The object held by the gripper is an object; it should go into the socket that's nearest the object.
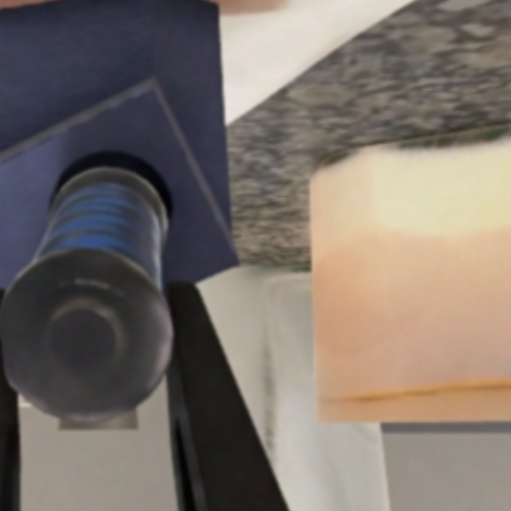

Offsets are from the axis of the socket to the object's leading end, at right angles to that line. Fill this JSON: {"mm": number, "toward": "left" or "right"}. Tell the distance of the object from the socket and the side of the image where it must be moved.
{"mm": 0.6, "toward": "left"}
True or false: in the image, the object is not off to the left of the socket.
True
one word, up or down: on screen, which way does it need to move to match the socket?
down
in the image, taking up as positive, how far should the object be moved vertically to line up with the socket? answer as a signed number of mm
-2.1 mm
